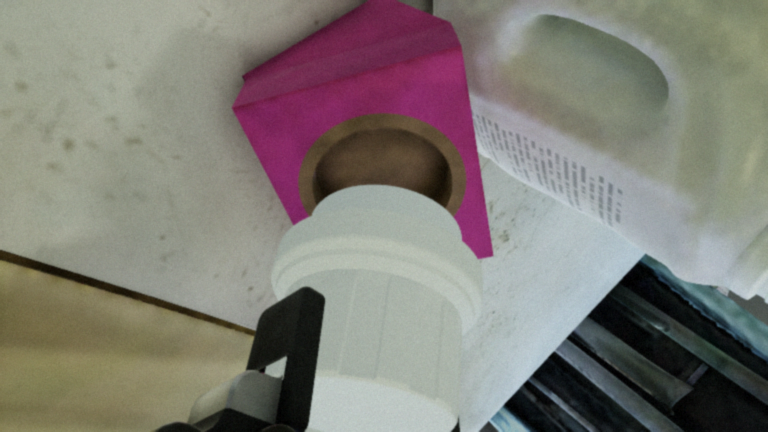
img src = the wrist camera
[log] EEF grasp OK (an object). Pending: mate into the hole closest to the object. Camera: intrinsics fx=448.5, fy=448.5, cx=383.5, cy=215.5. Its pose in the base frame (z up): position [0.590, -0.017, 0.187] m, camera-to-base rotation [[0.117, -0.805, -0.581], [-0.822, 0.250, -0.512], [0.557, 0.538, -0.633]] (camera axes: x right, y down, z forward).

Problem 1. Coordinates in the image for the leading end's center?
(385, 237)

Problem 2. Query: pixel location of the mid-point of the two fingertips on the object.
(366, 334)

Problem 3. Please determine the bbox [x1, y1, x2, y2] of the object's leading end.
[310, 184, 462, 278]

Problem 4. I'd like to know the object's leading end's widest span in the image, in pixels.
152

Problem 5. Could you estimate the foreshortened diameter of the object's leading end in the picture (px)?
92

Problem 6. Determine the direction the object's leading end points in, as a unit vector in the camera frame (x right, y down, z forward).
[0.13, -0.76, 0.63]

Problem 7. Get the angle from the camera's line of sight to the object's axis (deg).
53

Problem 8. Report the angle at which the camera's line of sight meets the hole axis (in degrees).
36

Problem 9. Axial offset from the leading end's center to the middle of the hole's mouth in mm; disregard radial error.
30.0 mm

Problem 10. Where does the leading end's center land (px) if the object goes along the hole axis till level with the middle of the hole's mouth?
(383, 190)

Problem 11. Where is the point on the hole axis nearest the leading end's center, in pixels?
(384, 236)

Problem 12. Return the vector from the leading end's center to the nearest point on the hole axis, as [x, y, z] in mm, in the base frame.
[0.3, 0.2, -0.1]

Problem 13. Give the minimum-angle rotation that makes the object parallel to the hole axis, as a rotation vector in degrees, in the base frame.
[8, 10, -6]

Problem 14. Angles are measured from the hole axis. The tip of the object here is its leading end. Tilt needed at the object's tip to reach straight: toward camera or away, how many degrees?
Away, 10°

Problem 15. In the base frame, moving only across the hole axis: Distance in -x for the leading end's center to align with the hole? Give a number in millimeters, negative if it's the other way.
-0.3
